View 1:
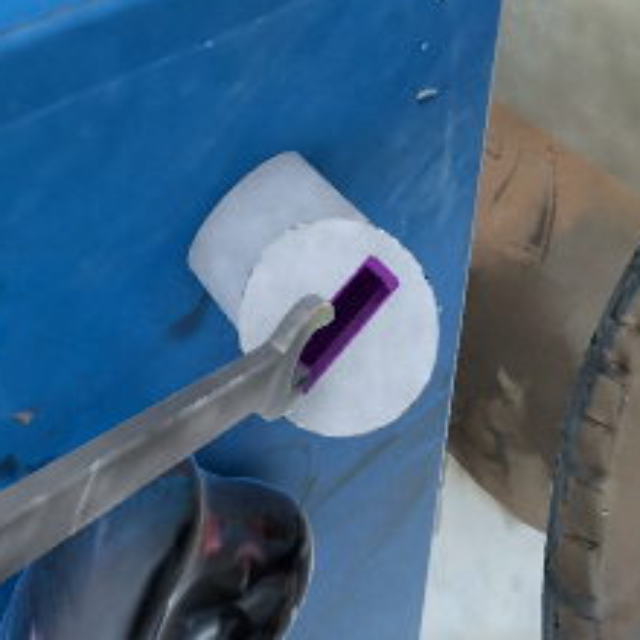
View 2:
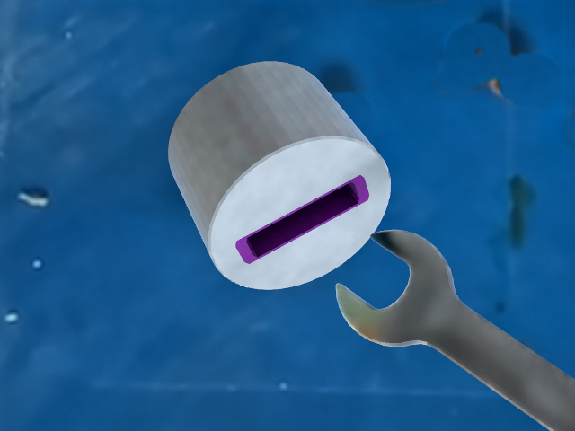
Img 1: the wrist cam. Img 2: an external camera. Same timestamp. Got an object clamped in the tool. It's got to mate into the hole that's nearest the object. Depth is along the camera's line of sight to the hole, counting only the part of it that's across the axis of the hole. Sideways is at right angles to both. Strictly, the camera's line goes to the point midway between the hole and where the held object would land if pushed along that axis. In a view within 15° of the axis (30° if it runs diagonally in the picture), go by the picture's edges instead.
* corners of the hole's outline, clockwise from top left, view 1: (366,263), (392,288), (308,386), (283,359)
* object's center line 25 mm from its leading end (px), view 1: (267,372)
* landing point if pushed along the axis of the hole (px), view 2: (325,215)
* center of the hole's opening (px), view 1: (338,323)
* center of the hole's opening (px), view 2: (303,220)
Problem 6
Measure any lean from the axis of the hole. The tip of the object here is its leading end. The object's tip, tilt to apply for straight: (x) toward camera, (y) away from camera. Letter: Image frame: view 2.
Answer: y
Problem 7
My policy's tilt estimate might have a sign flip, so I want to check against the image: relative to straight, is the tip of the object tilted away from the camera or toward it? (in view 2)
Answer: The tip is tilted toward the camera.
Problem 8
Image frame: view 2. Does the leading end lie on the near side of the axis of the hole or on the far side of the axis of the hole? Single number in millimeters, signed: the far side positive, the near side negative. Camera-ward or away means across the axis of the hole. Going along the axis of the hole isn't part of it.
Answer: 3.3
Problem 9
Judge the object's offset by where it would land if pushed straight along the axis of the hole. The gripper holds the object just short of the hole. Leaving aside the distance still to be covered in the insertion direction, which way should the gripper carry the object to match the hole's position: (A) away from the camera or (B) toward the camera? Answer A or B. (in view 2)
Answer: B
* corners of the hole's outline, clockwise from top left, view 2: (244,239), (353,180), (360,202), (255,258)
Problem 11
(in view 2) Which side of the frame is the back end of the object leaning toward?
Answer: Right
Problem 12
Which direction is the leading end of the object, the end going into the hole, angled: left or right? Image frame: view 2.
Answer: left
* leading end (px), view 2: (355,260)
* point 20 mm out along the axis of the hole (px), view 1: (339,332)
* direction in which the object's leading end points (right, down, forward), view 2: [-0.74, -0.52, 0.42]
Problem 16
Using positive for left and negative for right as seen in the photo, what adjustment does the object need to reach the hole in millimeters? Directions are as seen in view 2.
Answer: +5.5 mm
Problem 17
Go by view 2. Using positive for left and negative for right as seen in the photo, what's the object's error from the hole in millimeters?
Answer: -5.5 mm
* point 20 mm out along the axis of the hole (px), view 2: (336,272)
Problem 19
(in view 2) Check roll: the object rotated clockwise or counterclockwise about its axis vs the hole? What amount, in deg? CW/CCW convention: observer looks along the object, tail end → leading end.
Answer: 18° counterclockwise
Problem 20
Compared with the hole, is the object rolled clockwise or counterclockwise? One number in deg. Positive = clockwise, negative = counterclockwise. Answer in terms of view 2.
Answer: -18
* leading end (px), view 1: (315,342)
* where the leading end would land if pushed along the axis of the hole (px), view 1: (315,333)
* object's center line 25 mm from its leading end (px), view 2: (437,318)
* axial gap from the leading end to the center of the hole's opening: 17.7 mm
